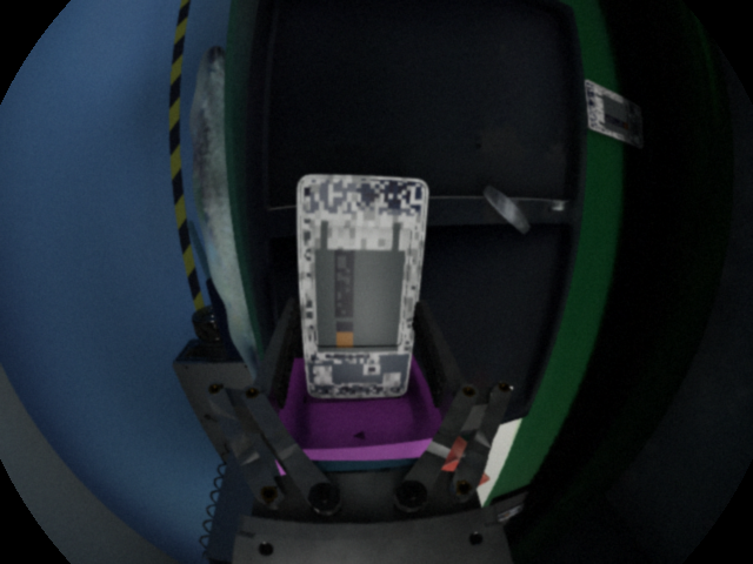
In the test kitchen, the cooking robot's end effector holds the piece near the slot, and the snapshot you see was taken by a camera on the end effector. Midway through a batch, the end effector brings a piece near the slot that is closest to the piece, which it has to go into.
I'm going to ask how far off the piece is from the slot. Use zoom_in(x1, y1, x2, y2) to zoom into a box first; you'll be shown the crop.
zoom_in(130, 70, 500, 440)
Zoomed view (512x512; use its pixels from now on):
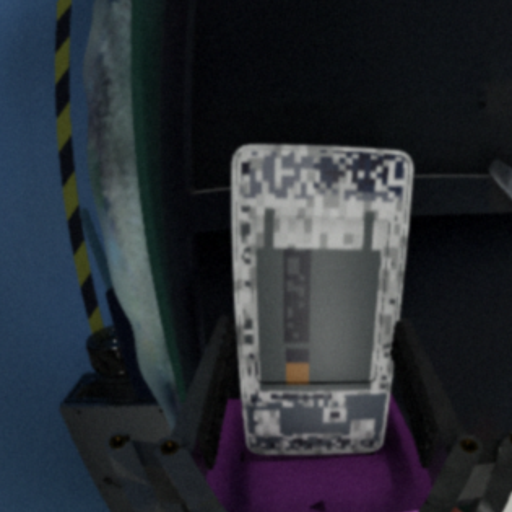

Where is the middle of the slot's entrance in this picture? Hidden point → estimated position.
(311, 453)

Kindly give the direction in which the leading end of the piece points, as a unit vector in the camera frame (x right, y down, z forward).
[-0.05, 0.94, 0.34]

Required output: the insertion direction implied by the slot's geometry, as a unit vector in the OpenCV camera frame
[-0.04, 0.94, 0.33]

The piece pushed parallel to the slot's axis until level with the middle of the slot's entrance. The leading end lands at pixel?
(315, 453)

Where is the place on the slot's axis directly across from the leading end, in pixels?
(311, 451)

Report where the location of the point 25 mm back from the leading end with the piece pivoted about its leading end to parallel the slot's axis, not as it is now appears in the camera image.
(315, 417)

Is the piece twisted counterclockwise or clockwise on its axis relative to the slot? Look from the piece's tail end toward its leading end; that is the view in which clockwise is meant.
clockwise

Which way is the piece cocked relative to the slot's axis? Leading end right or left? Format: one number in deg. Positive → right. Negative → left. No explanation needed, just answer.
-0.7

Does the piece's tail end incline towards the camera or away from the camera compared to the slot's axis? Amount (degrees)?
0.8 degrees towards

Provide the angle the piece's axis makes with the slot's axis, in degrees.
1.1
